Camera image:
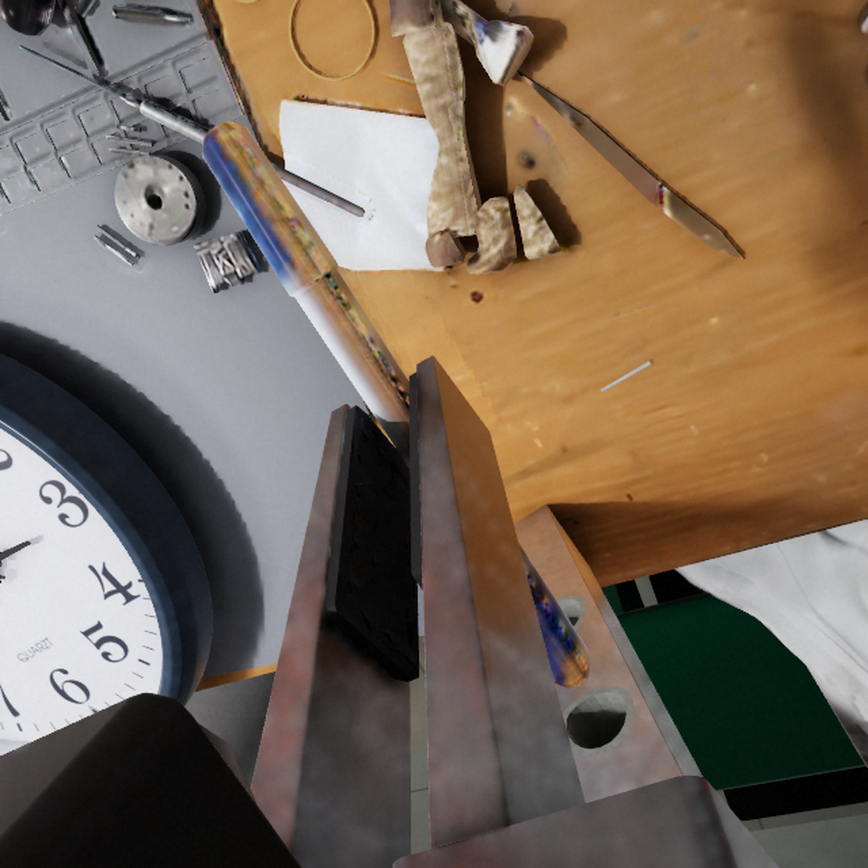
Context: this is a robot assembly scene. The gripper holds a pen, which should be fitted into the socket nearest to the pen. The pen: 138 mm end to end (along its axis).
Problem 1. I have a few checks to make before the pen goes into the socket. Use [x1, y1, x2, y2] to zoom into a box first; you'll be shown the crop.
[450, 558, 760, 868]
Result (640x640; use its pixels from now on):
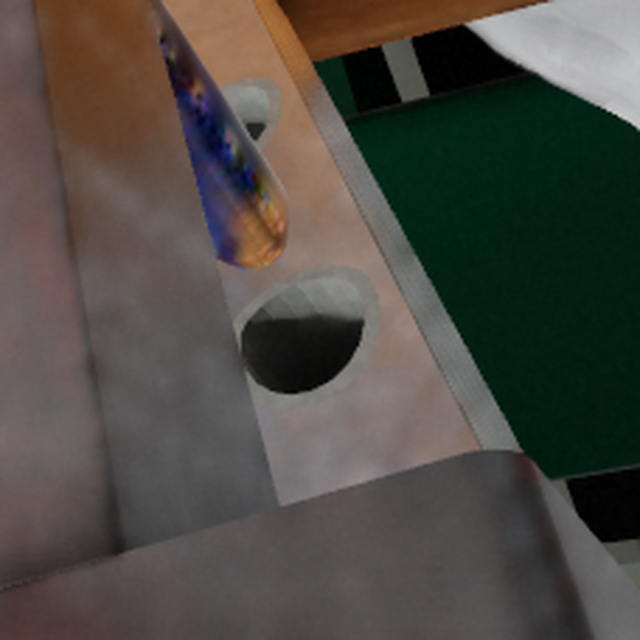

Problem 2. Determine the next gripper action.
Tilt the pen's rear end 3 deg left, pivoting on its leading end. Shift the pen 2.2 mm left and 11.9 mm to the far side. Then slide it straight in.

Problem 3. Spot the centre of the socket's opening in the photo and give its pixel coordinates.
(300, 331)

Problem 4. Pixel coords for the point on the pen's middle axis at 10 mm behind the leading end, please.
(216, 181)

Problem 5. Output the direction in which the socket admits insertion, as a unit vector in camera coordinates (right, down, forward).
[0.57, 0.78, 0.27]

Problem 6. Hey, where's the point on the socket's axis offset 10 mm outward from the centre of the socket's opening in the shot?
(261, 280)

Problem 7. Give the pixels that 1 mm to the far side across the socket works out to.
5.9

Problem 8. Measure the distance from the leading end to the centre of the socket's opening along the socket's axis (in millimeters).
24.3

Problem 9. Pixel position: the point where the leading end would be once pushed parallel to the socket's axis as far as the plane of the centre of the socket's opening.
(360, 380)

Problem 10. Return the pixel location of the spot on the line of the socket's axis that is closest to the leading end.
(202, 202)
